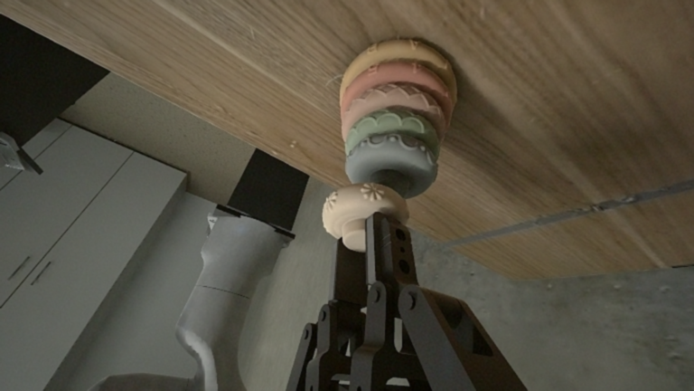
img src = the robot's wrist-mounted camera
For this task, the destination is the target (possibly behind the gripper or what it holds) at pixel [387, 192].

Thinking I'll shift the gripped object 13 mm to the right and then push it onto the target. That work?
No. Swing the gripped object's tail end 9° to the left and 7° further from the camera, pivoting on its leading end. Then make that move, and guide it straight on.
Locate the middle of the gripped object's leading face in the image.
(364, 205)
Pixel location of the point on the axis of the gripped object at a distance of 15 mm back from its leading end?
(364, 225)
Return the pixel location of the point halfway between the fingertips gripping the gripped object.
(366, 242)
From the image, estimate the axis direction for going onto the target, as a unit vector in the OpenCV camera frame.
[0.19, -0.83, 0.52]
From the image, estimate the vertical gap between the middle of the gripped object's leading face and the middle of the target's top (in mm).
12 mm
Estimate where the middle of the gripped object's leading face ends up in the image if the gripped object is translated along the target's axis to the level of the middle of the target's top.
(367, 189)
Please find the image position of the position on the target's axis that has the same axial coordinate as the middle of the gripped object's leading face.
(385, 208)
